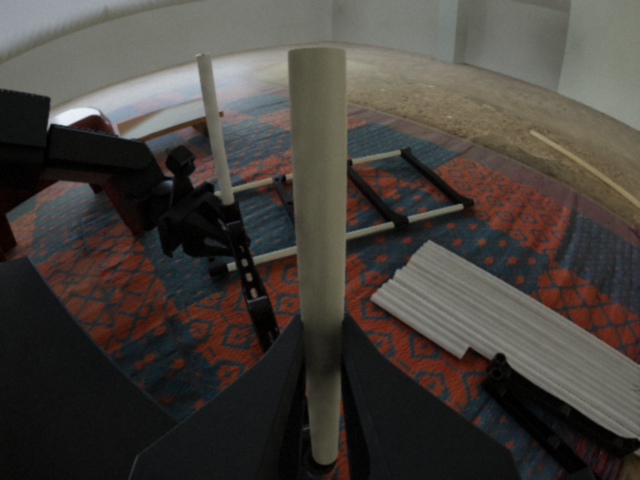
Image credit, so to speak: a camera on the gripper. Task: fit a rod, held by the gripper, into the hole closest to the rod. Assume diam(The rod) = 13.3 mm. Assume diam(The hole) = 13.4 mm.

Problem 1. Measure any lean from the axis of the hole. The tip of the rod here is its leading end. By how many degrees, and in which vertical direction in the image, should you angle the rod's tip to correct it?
13° up
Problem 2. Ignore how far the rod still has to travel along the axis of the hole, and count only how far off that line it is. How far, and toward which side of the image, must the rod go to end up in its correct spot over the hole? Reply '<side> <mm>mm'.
left 3mm
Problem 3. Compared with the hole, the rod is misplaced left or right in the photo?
Right
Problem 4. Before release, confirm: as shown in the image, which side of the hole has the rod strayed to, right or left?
Right
